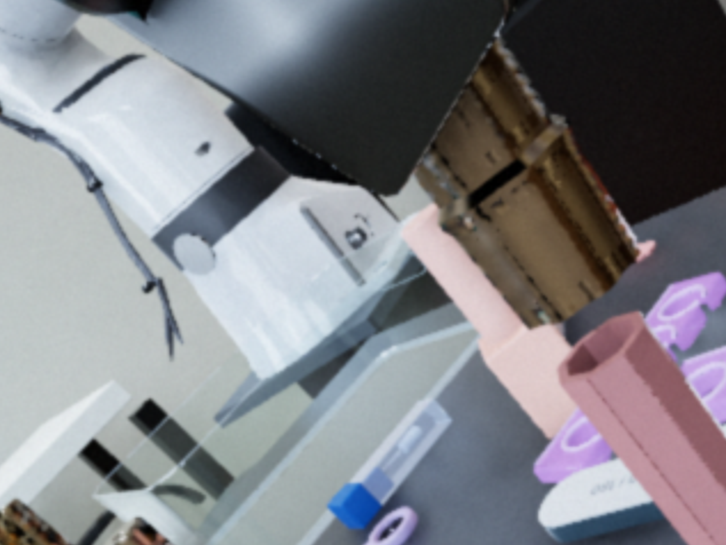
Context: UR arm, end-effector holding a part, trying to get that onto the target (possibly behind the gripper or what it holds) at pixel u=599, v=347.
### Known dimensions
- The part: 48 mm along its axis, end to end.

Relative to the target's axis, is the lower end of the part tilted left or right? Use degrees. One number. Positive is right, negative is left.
-1
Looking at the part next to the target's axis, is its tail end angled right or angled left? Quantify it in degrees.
1° right
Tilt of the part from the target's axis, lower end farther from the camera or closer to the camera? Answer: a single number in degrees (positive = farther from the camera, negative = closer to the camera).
0
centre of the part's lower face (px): (581, 283)
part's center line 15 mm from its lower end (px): (506, 177)
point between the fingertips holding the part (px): (464, 83)
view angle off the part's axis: 73°
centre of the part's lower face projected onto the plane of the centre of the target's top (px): (618, 333)
